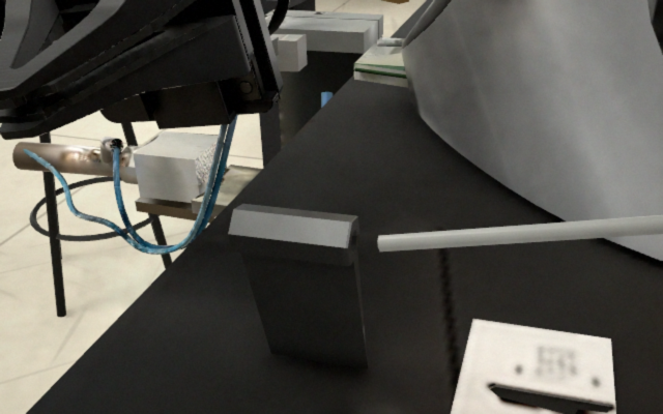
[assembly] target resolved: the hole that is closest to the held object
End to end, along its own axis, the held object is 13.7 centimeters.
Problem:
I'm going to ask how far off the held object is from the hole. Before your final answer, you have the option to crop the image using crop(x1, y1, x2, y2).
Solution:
crop(300, 160, 500, 360)
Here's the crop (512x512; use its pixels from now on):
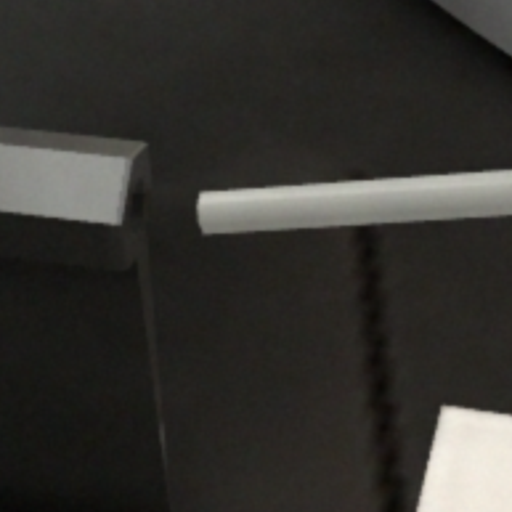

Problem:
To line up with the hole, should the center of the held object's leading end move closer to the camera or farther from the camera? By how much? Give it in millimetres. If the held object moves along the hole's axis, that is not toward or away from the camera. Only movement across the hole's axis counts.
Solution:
0 mm

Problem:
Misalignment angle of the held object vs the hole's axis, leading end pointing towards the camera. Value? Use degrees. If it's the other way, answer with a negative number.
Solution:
-9

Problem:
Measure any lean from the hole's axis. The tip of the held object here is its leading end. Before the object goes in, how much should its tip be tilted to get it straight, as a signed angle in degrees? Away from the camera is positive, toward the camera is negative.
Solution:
-9°

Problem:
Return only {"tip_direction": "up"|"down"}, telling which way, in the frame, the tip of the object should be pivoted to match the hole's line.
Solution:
{"tip_direction": "up"}

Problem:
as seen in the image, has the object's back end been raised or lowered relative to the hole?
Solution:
it's been raised.
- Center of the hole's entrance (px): [137, 206]
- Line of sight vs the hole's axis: 78°
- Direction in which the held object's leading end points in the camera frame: [-0.92, 0.08, 0.39]
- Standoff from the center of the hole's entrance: 7 mm
